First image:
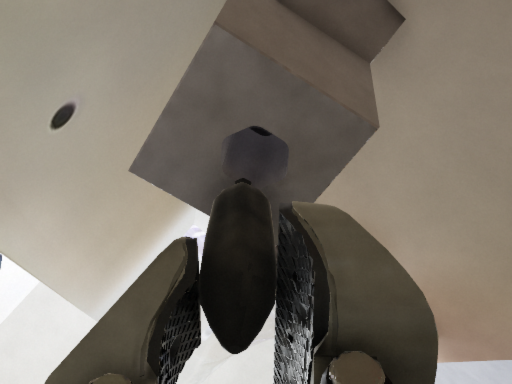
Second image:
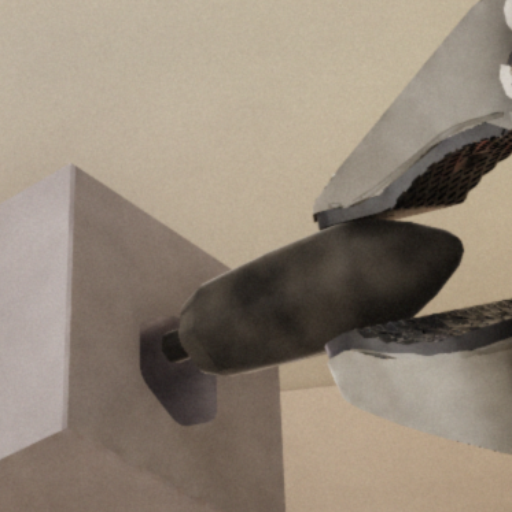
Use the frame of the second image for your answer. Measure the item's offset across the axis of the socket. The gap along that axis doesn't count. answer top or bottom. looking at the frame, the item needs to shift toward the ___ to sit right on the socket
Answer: bottom
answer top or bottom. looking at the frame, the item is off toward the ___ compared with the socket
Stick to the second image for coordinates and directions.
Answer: top
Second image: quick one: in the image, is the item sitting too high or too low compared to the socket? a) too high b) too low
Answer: a
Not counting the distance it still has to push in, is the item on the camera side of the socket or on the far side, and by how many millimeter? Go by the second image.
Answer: On the camera side, 5.9 mm.
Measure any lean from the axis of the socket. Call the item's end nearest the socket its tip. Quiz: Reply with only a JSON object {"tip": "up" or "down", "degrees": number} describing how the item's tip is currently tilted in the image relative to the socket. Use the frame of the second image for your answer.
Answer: {"tip": "up", "degrees": 5}
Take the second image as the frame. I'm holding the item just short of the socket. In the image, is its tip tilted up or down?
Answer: Up
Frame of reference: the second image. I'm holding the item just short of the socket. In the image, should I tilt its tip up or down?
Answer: Down
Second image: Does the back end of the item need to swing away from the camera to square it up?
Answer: Yes
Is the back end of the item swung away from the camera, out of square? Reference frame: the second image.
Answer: No
